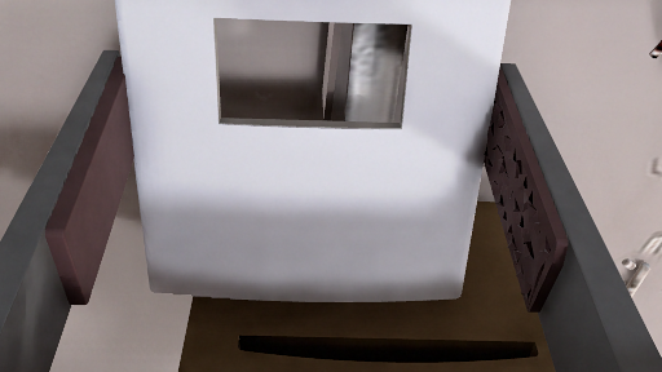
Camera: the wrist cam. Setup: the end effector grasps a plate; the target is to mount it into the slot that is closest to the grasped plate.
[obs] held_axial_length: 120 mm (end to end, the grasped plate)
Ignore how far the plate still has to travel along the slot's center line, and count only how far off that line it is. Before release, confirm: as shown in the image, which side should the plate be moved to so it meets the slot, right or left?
Right
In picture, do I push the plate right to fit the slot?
Yes
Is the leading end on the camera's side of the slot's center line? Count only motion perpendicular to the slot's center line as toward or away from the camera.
no
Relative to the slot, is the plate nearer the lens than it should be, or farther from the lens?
Farther
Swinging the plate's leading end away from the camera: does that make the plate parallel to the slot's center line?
yes
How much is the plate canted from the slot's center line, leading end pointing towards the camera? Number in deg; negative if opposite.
10
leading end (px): (306, 295)
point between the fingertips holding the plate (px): (311, 96)
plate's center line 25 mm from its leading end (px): (308, 212)
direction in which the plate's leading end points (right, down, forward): [-0.04, 0.87, 0.48]
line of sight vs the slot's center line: 37°
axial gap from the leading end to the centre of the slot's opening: 16.2 mm
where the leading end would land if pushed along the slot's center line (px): (305, 334)
